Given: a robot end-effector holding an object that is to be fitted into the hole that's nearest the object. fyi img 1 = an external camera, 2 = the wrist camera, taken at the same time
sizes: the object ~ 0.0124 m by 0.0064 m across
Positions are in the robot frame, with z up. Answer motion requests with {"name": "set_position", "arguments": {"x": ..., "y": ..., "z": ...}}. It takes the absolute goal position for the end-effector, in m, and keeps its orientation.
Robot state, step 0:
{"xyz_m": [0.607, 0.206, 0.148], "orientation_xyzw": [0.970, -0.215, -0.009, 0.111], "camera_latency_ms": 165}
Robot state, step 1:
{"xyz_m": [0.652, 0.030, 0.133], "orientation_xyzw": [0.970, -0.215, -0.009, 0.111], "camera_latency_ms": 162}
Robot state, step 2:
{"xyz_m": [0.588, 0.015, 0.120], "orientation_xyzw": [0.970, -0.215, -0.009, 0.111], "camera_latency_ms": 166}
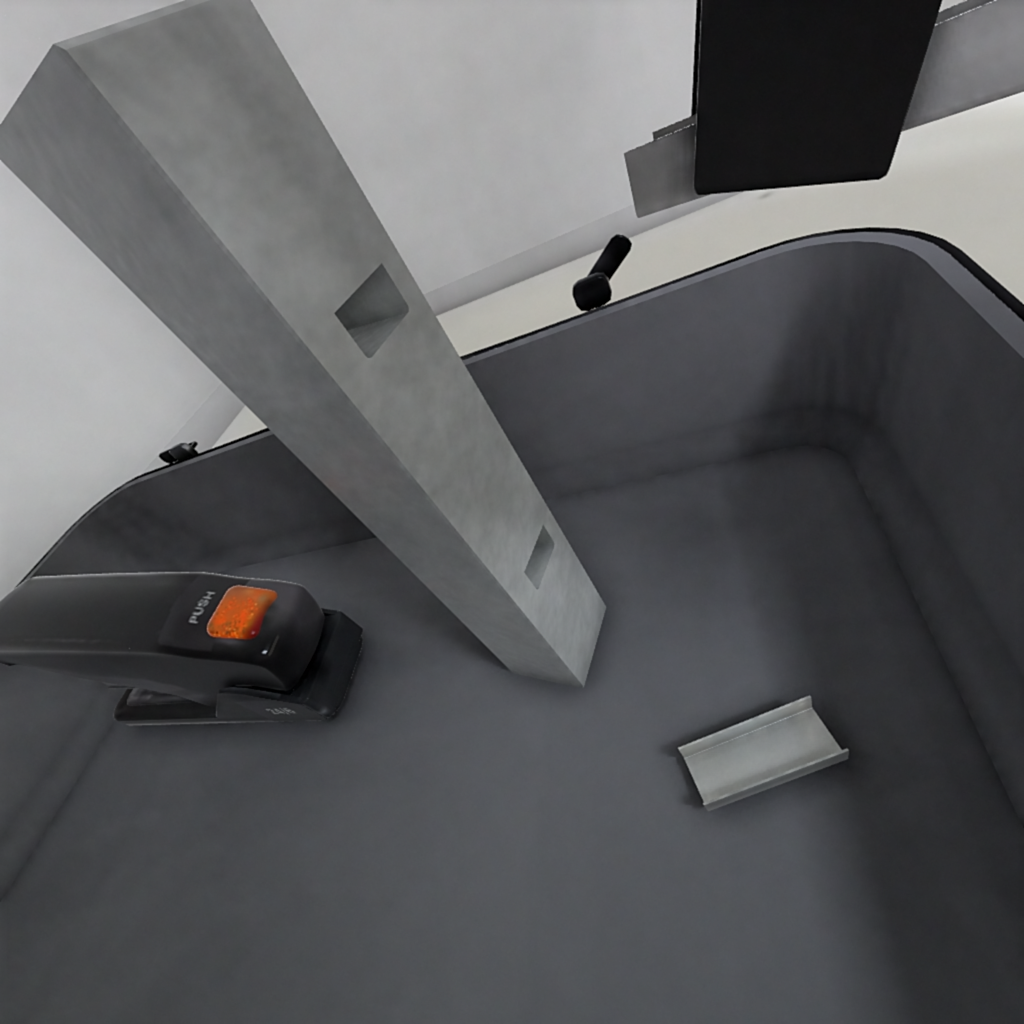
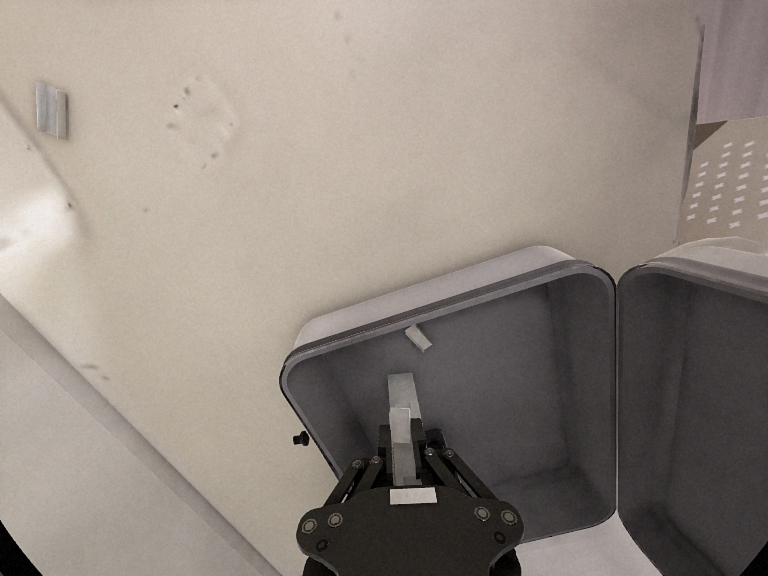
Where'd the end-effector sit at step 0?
[0.607, 0.206, 0.148]
